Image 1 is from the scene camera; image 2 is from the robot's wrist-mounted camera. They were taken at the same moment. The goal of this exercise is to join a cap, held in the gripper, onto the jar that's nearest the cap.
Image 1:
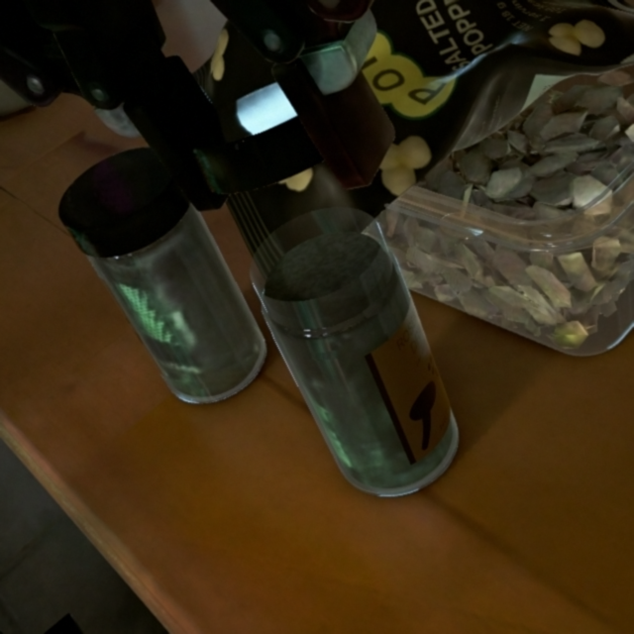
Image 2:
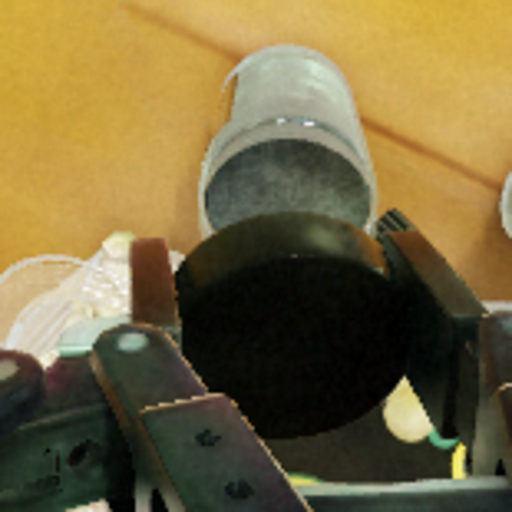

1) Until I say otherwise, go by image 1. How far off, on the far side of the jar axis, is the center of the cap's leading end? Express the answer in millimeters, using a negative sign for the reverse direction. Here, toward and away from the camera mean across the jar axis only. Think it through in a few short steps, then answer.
Image 1: leading end at [284, 152], jar at [323, 273]
Image 2: leading end at [280, 307], jar at [287, 207]
Let g be the gap along the axis, d the offset away from image 1's camera, and s the offset to the right in image 1
s ≈ 3.2 mm
In image 1 it looks 33.3 mm out along the axis: 0.79 g + 0.62 d = 33.3
In image 2 it looks -1.5 mm across the axis (right is positive): 0.58 d - 0.82 s = -1.5
Solving: g = 40.6 mm, d = 1.9 mm
So: +1.9
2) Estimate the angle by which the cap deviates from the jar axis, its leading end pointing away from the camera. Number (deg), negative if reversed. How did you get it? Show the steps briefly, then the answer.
Leading end at [284, 152]
10 mm back along its center line: [269, 117]
If it were straight, that would be at [271, 120]
The difference has a component of 5.0 px further from the camera
At about 1.93 px/mm, that's 5.0 / 1.93 = 2.6 mm
Its tail end leans asin(2.6 / 10) = 15° that way, so its leading end points nearer to the camera
So: -15
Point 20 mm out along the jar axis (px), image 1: [301, 221]
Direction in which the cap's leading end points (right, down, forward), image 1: [0.37, 0.82, 0.43]
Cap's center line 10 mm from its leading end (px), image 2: [289, 343]
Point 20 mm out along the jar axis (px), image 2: [287, 244]
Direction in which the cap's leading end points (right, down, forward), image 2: [-0.03, -0.52, 0.85]
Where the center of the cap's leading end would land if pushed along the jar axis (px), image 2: [280, 220]
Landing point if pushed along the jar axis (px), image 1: [332, 265]
